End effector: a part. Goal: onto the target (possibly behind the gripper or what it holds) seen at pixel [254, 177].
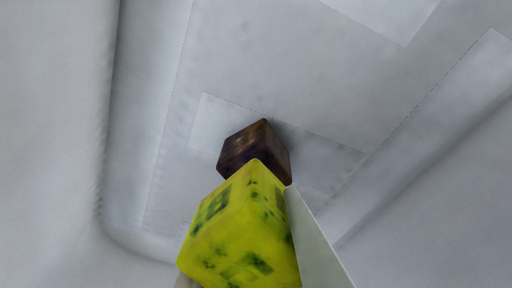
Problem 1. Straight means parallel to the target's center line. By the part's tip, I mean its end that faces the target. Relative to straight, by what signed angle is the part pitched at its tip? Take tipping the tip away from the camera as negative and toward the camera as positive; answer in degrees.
-11°
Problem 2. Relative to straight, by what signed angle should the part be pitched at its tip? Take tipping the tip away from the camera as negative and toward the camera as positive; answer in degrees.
+11°
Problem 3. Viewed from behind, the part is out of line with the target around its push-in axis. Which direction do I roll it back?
Clockwise
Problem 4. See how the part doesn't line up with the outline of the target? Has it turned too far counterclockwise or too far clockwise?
counterclockwise
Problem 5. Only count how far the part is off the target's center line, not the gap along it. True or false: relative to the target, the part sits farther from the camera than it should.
False
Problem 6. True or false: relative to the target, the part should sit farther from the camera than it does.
True
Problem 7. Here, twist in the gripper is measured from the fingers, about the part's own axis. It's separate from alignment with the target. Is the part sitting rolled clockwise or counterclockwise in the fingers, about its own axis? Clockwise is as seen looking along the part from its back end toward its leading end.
Counterclockwise
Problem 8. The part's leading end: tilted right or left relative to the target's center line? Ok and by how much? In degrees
1° left
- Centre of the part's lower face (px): [253, 203]
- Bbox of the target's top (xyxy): [214, 144, 293, 204]
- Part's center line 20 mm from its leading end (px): [251, 234]
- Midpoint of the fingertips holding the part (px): [252, 220]
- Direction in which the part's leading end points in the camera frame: [0.02, -0.37, 0.93]
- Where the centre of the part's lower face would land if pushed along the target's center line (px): [256, 162]
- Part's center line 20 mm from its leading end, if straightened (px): [249, 241]
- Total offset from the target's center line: 12.0 mm
